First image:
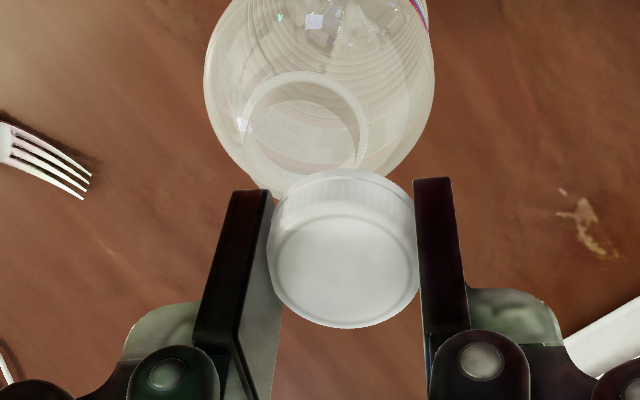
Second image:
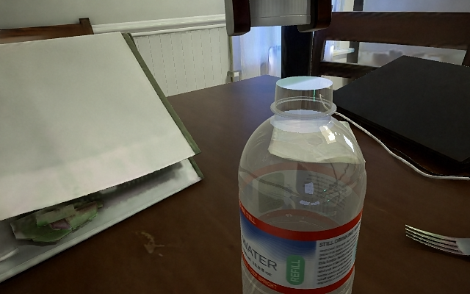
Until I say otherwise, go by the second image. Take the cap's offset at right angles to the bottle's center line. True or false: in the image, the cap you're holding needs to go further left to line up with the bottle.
False
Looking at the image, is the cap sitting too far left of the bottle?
Yes
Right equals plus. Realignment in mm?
12.7 mm
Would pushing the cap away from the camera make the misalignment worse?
Yes
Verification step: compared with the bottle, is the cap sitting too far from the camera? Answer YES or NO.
YES
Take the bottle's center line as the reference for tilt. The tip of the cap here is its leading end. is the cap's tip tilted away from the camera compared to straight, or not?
no
